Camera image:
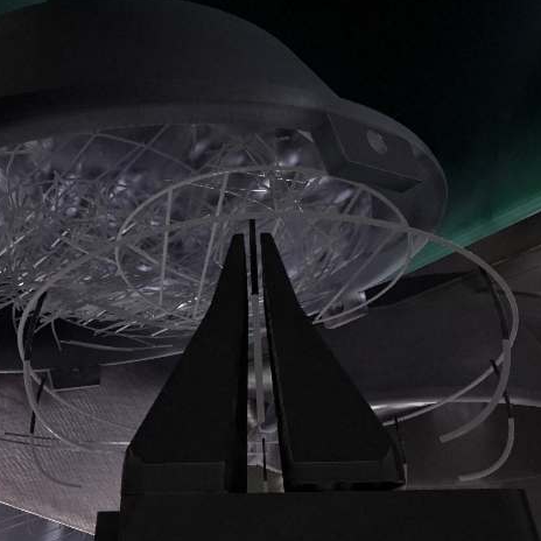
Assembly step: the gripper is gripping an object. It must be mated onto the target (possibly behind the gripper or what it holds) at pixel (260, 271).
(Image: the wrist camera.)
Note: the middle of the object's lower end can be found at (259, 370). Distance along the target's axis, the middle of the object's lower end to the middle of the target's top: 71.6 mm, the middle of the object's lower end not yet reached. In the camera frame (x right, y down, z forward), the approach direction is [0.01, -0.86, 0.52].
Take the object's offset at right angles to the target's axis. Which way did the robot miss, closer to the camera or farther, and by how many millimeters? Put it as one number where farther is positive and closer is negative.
-13 mm

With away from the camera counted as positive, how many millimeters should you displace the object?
13 mm

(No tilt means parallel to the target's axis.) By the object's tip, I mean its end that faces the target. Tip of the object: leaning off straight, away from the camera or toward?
Away

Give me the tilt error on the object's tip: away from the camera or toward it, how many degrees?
Away from the camera, 6°

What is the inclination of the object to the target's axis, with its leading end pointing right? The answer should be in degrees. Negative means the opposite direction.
-1

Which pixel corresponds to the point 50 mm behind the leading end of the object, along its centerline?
(263, 467)

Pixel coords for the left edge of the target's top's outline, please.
(118, 274)

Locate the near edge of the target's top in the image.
(258, 168)

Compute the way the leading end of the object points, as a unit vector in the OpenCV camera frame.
[0.00, -0.80, 0.60]

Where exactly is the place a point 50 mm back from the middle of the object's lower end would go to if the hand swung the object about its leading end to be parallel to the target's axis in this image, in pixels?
(261, 469)

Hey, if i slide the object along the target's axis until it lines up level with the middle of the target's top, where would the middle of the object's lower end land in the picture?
(256, 260)

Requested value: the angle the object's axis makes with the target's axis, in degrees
6°
